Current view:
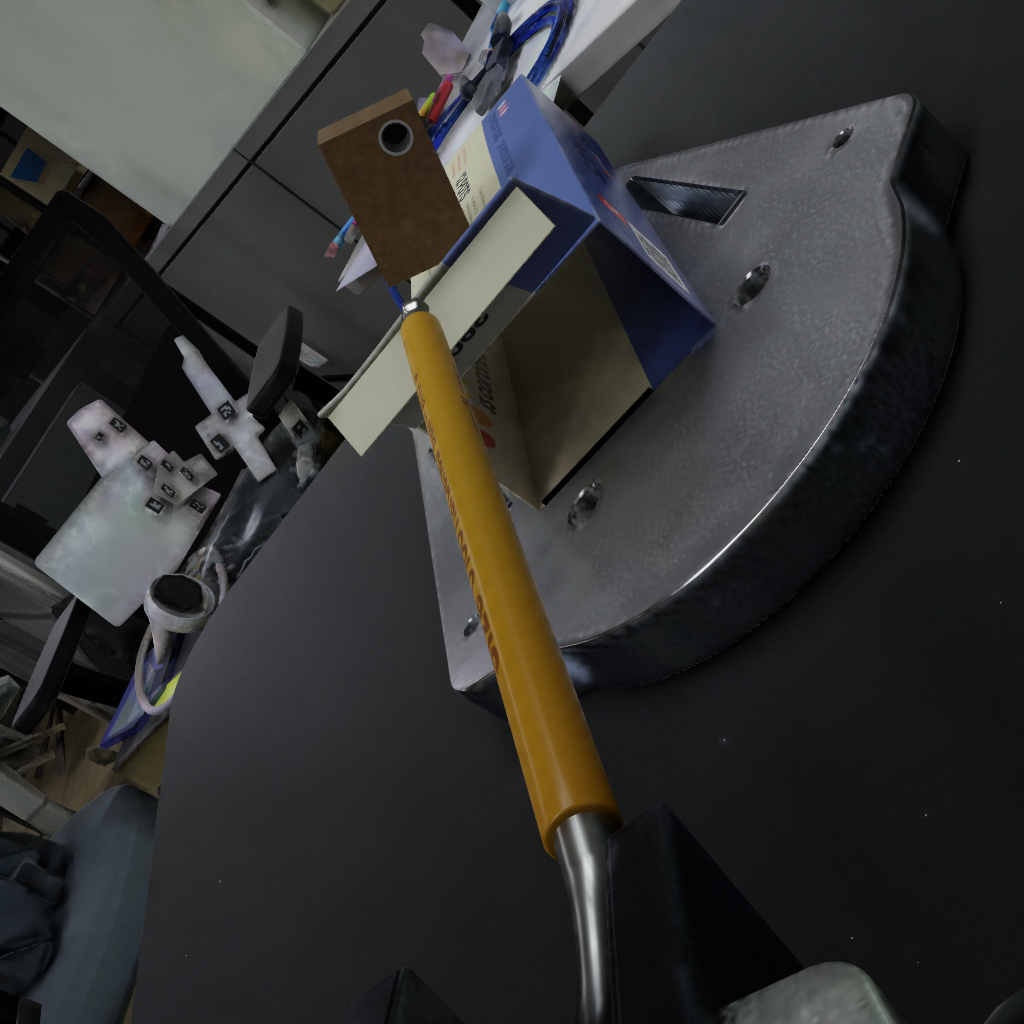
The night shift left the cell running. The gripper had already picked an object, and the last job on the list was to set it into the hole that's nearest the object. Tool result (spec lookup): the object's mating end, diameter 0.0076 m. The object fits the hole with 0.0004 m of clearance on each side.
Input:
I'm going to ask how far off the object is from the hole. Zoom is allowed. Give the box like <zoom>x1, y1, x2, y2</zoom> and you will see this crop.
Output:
<zoom>220, 60, 580, 420</zoom>
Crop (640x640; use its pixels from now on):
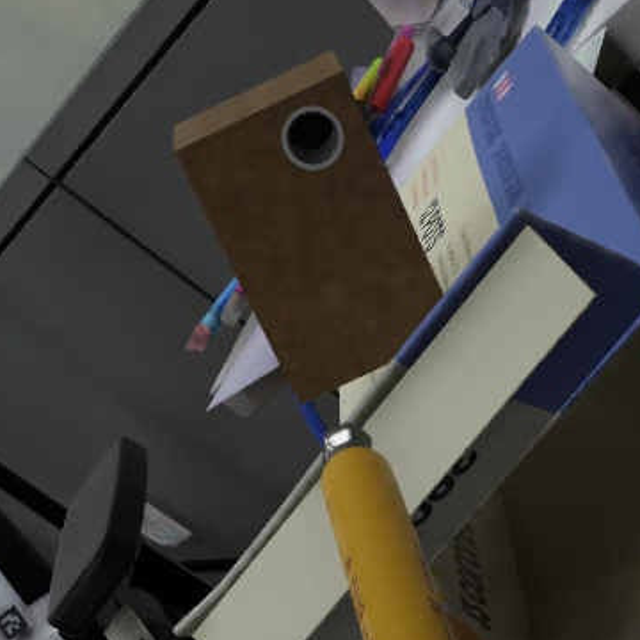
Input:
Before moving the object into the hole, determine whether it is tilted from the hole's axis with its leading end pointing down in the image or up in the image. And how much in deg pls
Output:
Up, 4°
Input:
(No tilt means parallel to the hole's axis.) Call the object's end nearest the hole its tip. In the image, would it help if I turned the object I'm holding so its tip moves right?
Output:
Yes
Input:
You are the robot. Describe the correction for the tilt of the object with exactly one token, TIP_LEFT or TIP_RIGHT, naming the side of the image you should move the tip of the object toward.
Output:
TIP_RIGHT
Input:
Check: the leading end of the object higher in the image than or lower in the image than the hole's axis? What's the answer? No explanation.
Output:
Lower
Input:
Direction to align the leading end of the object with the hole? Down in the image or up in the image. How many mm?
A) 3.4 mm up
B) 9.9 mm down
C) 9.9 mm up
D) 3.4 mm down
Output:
C
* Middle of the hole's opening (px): [312, 138]
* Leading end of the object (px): [345, 442]
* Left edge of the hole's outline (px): [287, 138]
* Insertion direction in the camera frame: [-0.14, -0.43, 0.89]
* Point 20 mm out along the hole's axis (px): [319, 158]
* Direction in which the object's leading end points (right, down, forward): [-0.18, -0.49, 0.85]
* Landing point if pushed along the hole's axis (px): [286, 200]
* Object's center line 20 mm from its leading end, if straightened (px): [358, 499]
